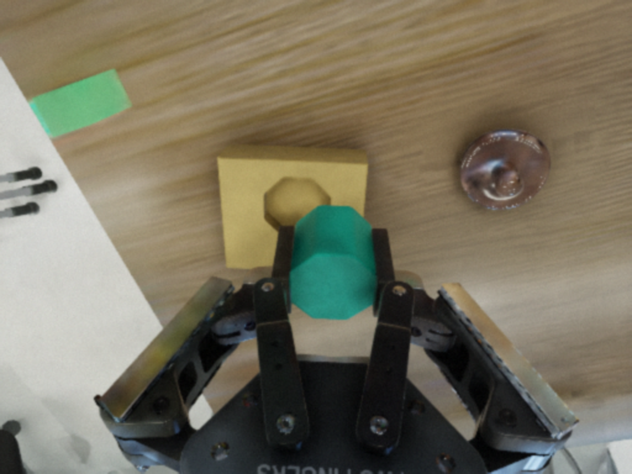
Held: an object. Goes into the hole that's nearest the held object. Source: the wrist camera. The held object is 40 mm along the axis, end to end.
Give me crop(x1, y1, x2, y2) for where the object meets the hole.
crop(220, 90, 430, 300)
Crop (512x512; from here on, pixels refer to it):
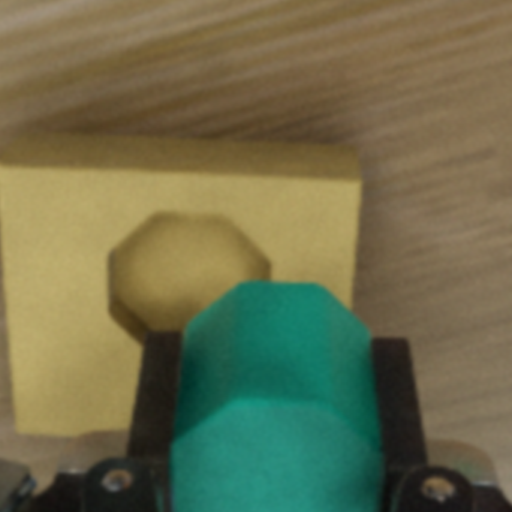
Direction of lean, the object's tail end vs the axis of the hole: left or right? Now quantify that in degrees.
right, 2°
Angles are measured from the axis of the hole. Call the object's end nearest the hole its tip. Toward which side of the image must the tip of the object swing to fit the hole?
Right
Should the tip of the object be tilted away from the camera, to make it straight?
Yes
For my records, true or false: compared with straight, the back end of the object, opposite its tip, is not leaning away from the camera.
False
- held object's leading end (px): (276, 358)
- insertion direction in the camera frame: [0.05, -0.46, 0.89]
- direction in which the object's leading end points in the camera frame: [0.04, -0.56, 0.83]
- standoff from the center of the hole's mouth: 34 mm
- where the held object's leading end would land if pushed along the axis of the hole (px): (278, 292)
